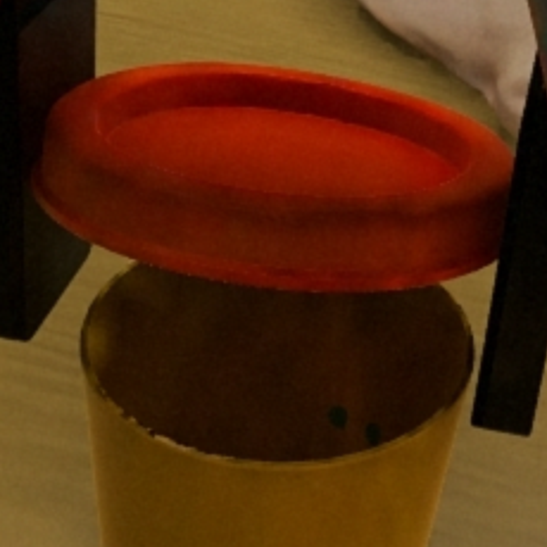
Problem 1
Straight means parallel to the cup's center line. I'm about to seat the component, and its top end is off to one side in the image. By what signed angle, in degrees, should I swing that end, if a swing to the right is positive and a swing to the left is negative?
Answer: -4°
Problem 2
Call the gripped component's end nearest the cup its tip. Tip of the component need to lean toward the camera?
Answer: No
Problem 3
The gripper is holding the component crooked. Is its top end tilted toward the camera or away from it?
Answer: away
